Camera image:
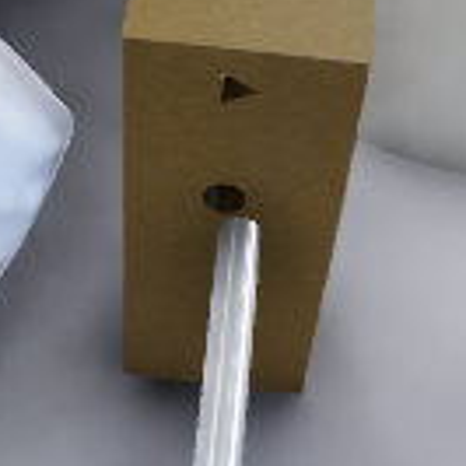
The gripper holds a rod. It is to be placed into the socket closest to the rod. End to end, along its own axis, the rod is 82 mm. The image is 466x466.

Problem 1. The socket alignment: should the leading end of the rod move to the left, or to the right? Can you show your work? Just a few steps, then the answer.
Leading end at (239, 230), socket at (224, 198)
Gap along the axis ≈ 3.9 mm
Pushed straight in, it lands at (242, 209)
Its miss has a component of 18.8 px to the right
Scale that way ≈ 7.04 px/mm
Offset = 18.8 / 7.04 = 2.7 mm
Final answer: left
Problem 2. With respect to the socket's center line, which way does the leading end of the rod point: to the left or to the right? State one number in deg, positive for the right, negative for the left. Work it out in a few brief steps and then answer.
Leading end at (239, 230)
30 mm back along its center line: (222, 415)
If it were straight, that would be at (218, 414)
The difference has a component of 3.9 px to the right
At about 7.87 px/mm, that's 3.9 / 7.87 = 0.5 mm
Its rear end leans asin(0.5 / 30) = 1° that way, so its leading end points to the left
Final answer: -1
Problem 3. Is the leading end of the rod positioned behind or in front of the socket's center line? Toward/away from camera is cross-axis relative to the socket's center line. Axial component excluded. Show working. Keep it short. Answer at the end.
Leading end at (239, 230), socket at (224, 198)
Gap along the axis ≈ 3.9 mm
Pushed straight in, it lands at (242, 209)
Its miss has a component of 8.8 px away from the viewer
Scale that way ≈ 4.48 px/mm
Offset = 8.8 / 4.48 = 2.0 mm
Final answer: behind
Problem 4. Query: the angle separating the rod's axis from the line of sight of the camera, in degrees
52 degrees
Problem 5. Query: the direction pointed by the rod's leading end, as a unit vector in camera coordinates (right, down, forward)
[0.11, -0.79, 0.60]
